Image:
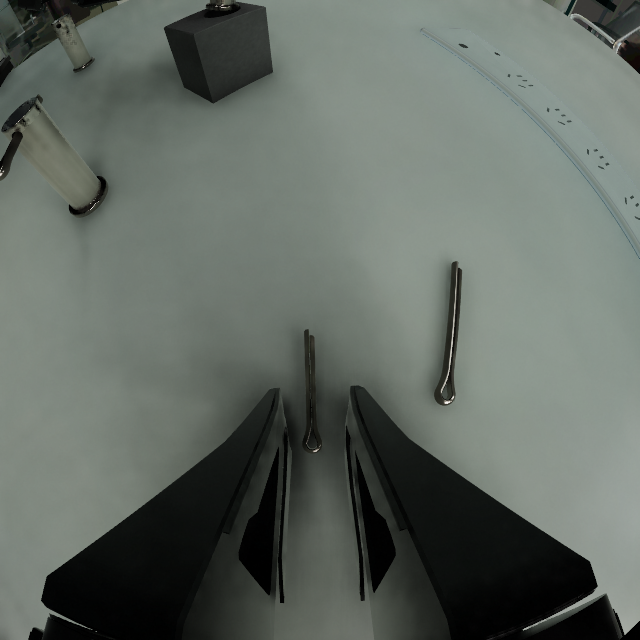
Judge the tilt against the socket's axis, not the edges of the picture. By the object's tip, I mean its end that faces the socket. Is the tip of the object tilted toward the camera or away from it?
toward

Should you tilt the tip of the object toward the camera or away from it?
away

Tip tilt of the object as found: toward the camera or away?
As found, the tip is tilted 3.8° toward the camera.

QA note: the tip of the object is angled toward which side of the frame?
Left

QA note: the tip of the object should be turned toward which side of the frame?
Right
